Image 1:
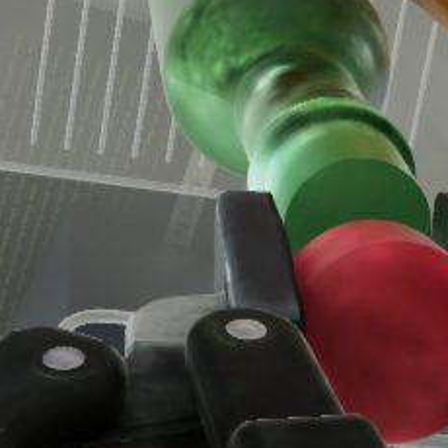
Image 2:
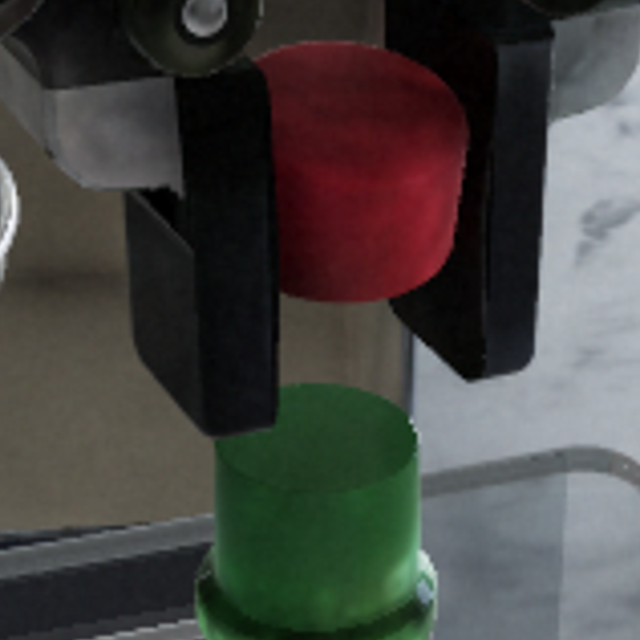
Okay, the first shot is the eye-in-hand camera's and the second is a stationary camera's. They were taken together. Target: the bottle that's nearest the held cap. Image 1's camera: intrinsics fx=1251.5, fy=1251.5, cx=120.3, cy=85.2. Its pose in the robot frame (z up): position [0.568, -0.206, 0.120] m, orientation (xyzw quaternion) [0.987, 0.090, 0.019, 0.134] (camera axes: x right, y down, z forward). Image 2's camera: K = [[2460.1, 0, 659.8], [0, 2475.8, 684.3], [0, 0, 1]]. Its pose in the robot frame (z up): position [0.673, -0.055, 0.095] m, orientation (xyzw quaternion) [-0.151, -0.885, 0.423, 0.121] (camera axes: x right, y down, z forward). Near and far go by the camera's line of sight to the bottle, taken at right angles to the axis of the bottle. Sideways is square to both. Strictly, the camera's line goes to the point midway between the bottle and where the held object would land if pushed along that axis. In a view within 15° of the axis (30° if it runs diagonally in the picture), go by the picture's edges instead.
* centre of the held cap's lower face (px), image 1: (368,313)
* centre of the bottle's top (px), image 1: (357,229)
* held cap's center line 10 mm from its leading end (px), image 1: (387,337)
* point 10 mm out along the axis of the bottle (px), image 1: (371,257)
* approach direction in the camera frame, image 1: [-0.01, -0.27, 0.96]
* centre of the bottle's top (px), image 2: (316,435)
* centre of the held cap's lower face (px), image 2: (332,227)
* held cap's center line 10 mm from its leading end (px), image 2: (339,142)
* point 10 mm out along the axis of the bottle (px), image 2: (316,351)
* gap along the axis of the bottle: 22.2 mm
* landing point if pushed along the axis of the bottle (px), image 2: (331,418)
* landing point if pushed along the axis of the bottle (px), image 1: (336,244)
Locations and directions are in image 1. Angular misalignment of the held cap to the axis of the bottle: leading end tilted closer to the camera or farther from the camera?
farther
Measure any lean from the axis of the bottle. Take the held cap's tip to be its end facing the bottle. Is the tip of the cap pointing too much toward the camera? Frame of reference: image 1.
No
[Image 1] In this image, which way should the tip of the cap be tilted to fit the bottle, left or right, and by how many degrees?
Right, 5 degrees
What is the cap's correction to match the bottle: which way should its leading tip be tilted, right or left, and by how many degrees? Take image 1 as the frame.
Right, 5 degrees
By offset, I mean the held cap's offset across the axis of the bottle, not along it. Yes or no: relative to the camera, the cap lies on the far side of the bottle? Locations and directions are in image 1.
Yes
